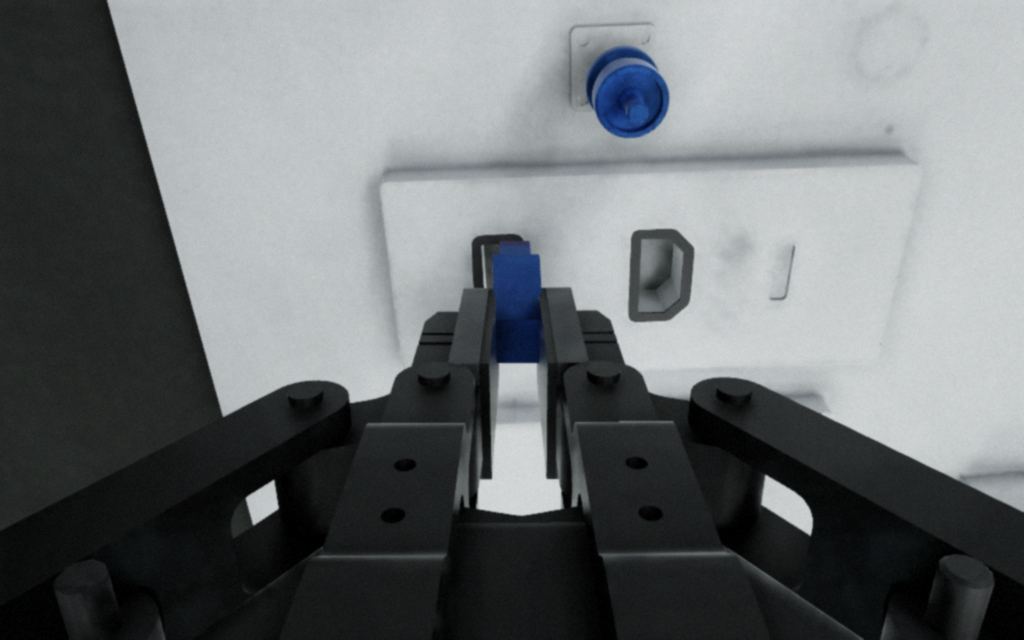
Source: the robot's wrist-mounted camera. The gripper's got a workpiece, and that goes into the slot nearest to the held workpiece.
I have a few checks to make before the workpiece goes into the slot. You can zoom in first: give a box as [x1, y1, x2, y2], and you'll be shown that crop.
[380, 140, 620, 380]
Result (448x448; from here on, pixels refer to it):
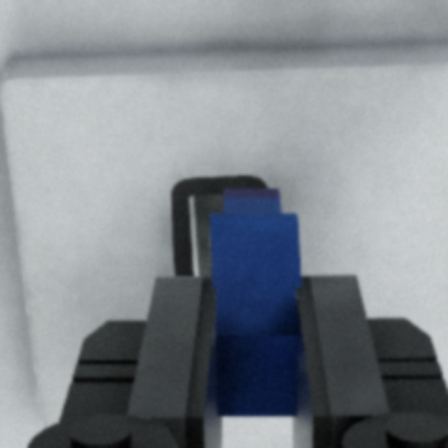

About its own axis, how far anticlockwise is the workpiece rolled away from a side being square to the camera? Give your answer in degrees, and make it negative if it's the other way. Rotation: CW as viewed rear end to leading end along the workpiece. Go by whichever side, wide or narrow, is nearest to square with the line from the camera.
-3

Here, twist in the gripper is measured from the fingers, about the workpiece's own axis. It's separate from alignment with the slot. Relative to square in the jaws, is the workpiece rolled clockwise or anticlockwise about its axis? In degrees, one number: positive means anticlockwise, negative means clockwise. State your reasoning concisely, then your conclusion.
Across its leading end, its midline runs from (223, 257) to (278, 256)
Square in the fingers, that would run from (223, 257) to (278, 256)
So it's rolled about 0°
Answer: 0

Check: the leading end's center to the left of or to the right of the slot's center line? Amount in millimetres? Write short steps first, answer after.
Leading end at (251, 257), slot at (223, 266)
Gap along the axis ≈ 5.5 mm
Pushed straight in, it lands at (250, 236)
Its miss has a component of 27.4 px to the right
Scale that way ≈ 8.15 px/mm
Offset = 27.4 / 8.15 = 3.4 mm
Answer: 3.4 mm right

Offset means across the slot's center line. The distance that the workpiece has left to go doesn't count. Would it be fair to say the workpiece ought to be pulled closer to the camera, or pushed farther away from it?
pushed

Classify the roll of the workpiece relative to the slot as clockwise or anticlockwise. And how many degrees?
2° clockwise

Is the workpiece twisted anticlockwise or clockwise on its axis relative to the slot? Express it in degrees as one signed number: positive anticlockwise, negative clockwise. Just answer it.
-2
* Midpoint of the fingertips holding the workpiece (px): (257, 384)
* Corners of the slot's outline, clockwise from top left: (187, 195), (251, 192), (257, 334), (197, 337)
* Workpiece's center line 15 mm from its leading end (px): (254, 319)
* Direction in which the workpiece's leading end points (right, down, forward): [-0.02, -0.50, 0.87]
